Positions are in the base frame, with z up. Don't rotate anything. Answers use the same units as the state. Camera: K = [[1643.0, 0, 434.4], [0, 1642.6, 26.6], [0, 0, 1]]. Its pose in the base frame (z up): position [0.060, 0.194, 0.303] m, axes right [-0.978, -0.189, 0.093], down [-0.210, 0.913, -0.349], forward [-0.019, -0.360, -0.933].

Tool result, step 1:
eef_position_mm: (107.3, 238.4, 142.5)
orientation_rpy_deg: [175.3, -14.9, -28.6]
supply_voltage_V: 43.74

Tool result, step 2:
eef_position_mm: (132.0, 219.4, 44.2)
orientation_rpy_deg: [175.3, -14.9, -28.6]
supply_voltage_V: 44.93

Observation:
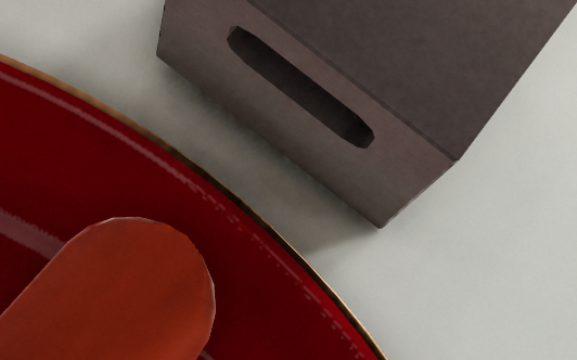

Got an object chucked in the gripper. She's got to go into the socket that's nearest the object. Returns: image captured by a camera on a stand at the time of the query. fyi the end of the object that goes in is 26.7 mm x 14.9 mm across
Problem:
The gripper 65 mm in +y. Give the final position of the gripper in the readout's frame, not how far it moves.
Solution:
(132.0, 284.4, 44.2)
